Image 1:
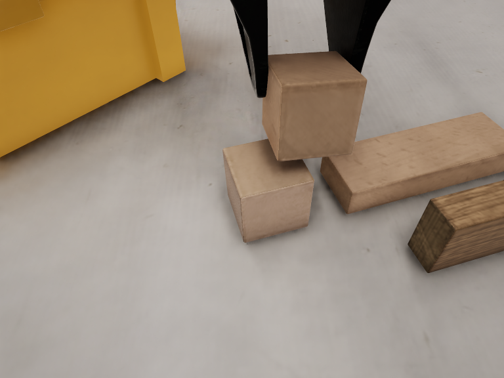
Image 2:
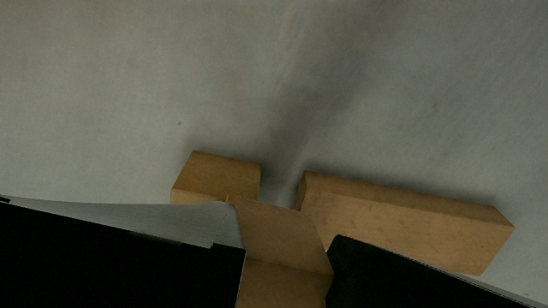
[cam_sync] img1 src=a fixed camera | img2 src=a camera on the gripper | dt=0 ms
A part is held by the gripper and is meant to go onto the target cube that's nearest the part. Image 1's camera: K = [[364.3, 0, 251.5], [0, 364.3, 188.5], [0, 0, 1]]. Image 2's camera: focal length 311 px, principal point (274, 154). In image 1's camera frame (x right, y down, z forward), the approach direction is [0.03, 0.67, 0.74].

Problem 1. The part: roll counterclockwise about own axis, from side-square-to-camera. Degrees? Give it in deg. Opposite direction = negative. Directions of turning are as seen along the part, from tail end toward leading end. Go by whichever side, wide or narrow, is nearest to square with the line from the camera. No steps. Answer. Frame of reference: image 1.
20

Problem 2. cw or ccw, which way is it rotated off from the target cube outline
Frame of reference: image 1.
cw

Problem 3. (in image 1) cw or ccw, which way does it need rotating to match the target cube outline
ccw

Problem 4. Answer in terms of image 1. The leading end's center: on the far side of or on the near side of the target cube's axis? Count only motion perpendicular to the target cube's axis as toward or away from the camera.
far side

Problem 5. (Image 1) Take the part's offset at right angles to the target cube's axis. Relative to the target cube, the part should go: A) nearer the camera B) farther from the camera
A

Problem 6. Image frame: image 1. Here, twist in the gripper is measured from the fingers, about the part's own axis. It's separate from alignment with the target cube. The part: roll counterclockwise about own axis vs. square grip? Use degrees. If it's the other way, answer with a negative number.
-1

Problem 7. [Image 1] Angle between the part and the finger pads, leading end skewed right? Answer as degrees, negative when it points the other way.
-4

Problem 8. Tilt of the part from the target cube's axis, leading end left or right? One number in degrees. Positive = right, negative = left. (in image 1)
-1

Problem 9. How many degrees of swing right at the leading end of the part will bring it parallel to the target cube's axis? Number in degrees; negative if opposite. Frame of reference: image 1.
1

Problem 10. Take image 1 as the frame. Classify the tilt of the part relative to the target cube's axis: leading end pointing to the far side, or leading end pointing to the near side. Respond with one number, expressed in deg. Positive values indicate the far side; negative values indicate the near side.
-9

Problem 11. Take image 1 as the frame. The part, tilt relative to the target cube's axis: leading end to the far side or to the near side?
near side

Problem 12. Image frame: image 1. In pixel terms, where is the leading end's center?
(304, 138)

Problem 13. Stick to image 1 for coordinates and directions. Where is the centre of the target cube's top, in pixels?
(266, 162)

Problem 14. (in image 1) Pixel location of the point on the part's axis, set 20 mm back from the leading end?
(309, 92)

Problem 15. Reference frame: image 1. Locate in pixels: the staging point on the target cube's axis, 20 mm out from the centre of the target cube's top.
(266, 122)

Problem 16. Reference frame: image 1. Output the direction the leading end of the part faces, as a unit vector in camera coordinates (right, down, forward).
[0.00, 0.78, 0.62]

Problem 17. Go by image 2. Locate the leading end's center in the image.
(258, 239)

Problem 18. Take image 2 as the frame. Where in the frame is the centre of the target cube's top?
(208, 230)

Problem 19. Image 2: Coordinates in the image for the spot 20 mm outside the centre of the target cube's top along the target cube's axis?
(195, 274)

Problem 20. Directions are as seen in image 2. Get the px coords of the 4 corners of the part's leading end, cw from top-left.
(228, 192), (312, 213), (284, 280), (205, 264)

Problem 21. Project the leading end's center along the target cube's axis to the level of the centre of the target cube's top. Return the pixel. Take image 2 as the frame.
(258, 230)

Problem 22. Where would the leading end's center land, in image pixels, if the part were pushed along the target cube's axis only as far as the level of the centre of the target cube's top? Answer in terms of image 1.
(303, 147)

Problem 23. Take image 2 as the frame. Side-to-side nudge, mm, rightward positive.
-17.7 mm

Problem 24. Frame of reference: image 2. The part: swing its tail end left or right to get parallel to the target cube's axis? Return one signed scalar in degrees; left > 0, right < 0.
4

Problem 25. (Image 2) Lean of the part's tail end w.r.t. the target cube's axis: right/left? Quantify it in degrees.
4° right
